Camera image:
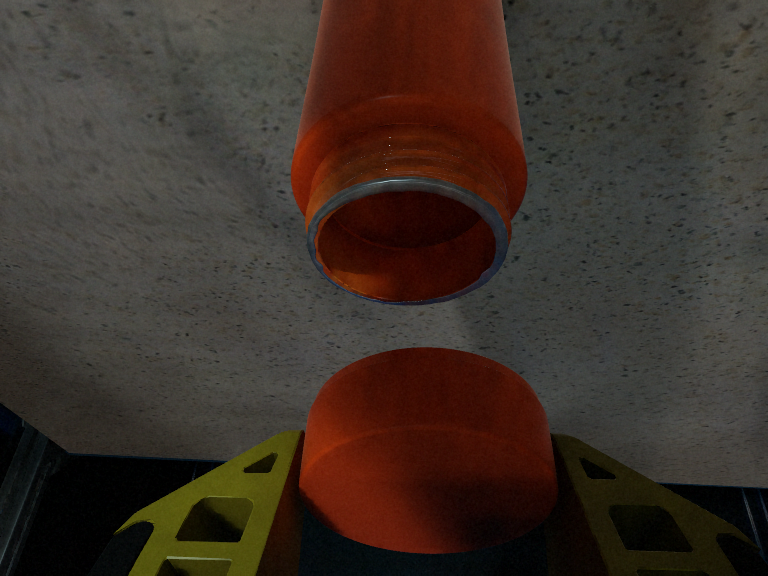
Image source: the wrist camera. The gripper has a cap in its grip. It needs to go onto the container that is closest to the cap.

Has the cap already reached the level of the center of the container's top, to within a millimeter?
no
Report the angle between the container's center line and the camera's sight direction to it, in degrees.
52.2 degrees
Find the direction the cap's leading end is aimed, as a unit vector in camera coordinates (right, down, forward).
[0.05, -0.67, 0.74]
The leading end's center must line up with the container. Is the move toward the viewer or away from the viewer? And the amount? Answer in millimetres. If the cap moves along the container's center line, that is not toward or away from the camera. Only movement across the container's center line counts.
toward, 27.5 mm
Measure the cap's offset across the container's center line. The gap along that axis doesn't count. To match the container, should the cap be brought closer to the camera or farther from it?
Closer
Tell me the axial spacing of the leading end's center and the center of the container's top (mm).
25.5 mm
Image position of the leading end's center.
(425, 422)
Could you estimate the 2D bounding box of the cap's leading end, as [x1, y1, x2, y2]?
[313, 346, 541, 479]
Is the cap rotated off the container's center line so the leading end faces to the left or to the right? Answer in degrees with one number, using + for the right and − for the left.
0.0
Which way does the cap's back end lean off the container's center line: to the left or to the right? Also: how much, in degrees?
0.0 degrees
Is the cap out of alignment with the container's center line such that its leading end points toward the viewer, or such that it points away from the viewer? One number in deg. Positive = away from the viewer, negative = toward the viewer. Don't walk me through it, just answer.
+13.4
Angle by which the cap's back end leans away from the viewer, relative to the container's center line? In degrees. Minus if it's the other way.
-13.4
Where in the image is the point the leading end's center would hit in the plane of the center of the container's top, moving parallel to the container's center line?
(425, 322)
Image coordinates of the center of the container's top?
(406, 253)
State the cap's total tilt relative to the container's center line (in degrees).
13.4 degrees
